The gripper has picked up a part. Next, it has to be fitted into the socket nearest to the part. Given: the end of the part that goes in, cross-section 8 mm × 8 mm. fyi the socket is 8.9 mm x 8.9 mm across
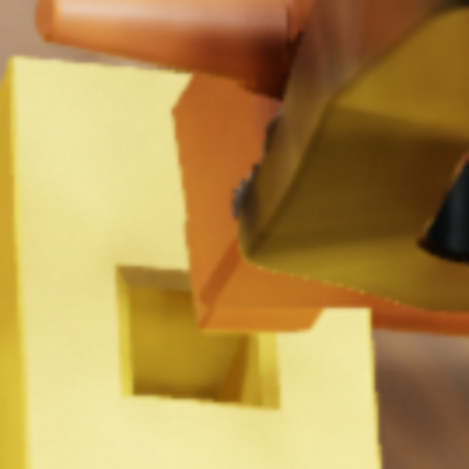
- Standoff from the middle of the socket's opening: 4 mm
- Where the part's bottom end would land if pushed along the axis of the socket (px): (222, 330)

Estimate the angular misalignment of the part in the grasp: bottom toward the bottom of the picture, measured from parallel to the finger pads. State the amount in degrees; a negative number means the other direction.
0

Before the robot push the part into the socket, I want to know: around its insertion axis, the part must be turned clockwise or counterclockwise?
Clockwise

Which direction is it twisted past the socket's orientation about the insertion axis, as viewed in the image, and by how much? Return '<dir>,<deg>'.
counterclockwise,7
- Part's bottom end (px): (235, 295)
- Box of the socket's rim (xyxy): [123, 271, 272, 403]
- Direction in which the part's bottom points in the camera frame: [-0.31, 0.43, 0.85]

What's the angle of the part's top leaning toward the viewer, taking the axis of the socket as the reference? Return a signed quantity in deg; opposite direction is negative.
+7

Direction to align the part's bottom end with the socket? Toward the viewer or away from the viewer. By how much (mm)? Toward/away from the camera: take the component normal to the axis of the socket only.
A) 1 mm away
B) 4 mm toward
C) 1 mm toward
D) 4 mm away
C

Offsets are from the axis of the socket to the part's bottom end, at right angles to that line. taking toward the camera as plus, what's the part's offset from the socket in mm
-1 mm
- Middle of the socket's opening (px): (197, 337)

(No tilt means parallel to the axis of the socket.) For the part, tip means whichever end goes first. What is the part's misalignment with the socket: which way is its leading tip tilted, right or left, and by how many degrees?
Left, 6 degrees
